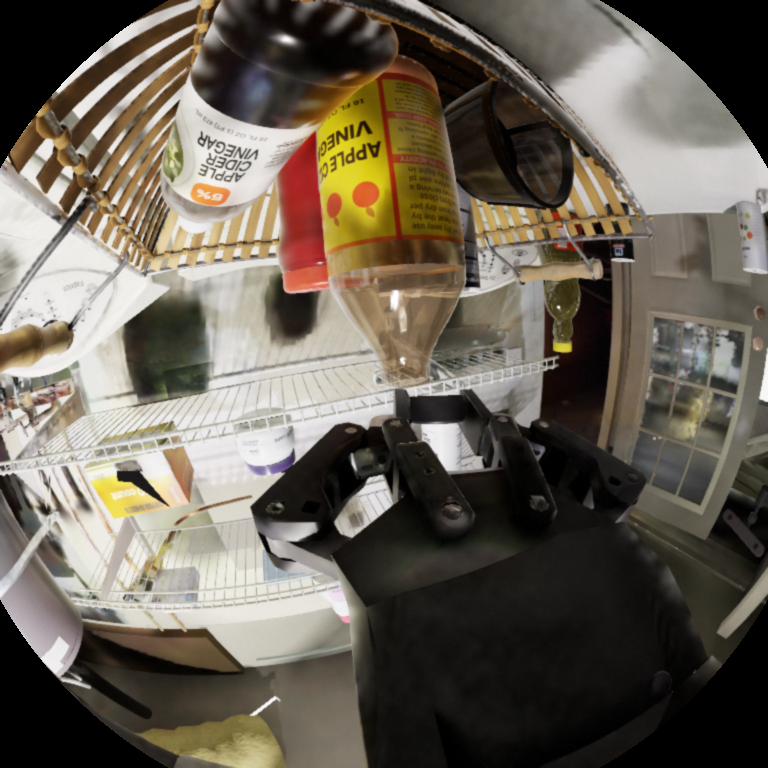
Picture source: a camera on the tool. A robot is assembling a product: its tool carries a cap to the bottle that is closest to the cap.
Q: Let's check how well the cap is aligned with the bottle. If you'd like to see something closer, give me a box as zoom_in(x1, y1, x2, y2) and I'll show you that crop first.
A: zoom_in(360, 310, 560, 510)
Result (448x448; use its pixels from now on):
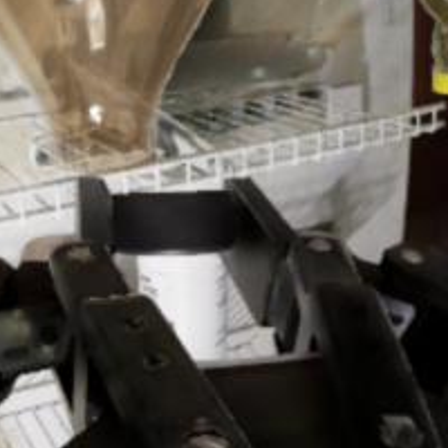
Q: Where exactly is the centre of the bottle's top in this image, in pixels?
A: (103, 157)
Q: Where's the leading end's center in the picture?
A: (170, 193)
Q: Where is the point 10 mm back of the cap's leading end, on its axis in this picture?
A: (171, 235)
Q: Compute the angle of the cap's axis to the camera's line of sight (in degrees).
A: 88 deg
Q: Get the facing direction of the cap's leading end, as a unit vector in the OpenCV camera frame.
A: [-0.02, -1.00, 0.07]
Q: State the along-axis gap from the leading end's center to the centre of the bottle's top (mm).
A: 8 mm
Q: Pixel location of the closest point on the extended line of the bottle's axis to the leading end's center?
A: (105, 190)
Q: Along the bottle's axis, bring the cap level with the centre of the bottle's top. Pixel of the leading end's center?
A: (169, 159)
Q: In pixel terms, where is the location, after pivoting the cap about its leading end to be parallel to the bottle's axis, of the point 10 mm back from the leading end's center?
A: (171, 232)
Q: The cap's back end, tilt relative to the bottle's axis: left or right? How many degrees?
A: left, 1 deg
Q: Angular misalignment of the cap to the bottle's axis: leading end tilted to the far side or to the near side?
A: far side
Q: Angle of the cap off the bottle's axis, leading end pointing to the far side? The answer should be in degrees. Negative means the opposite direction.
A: 21
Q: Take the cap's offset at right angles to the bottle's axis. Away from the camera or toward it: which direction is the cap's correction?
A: Away from the camera.
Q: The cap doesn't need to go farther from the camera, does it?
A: Yes, it does.
